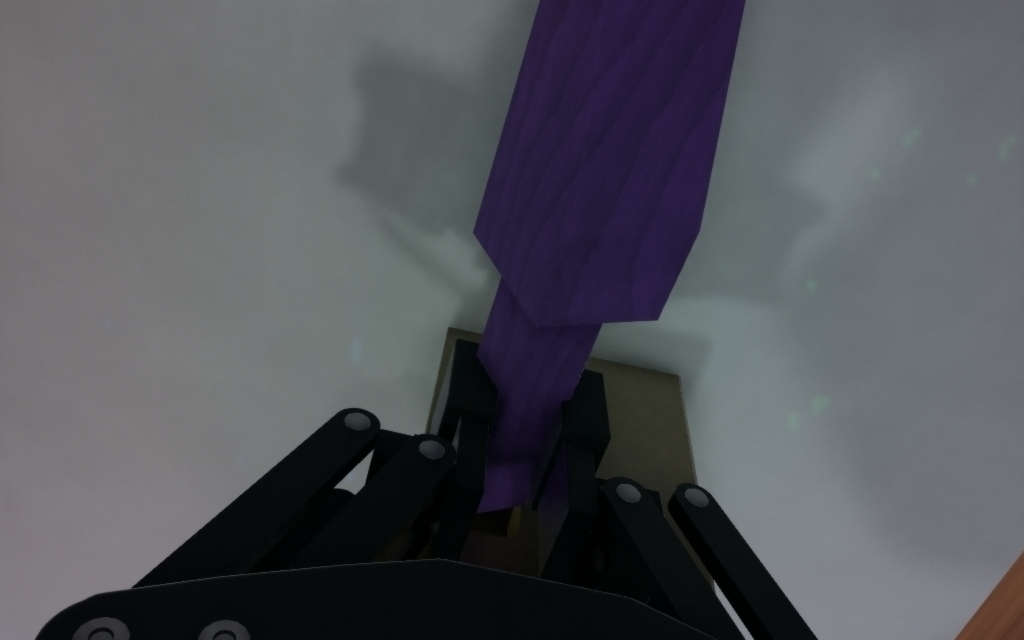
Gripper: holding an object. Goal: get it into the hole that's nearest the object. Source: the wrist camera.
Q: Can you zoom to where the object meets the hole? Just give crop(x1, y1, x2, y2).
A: crop(270, 220, 660, 610)
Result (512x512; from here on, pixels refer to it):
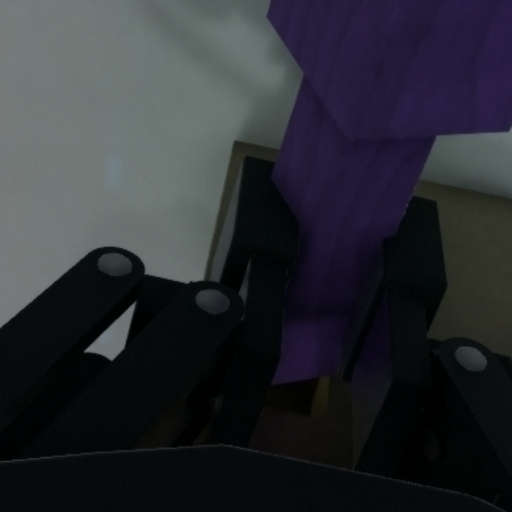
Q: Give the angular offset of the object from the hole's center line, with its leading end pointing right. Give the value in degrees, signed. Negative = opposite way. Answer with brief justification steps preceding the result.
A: Leading end at (280, 346)
50 mm back along its center line: (398, 29)
If it were straight, that would be at (369, 22)
The difference has a component of 29.7 px right
At about 9.47 px/mm, that's 29.7 / 9.47 = 3.1 mm
Its rear end leans asin(3.1 / 50) = 4° that way, so its leading end points left
Final answer: -4
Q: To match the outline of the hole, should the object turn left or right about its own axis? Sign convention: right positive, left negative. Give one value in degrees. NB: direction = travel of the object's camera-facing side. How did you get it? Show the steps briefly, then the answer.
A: Across its leading end, its midline runs from (238, 353) to (320, 340)
Matched to the hole, that would run from (236, 336) to (324, 357)
So it's rolled about 28° right
Final answer: -28
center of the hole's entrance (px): (275, 362)
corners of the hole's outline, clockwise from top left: (229, 309), (332, 330), (326, 419), (212, 397)
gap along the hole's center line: 2.7 mm
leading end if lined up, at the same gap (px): (279, 348)
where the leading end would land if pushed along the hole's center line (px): (276, 360)
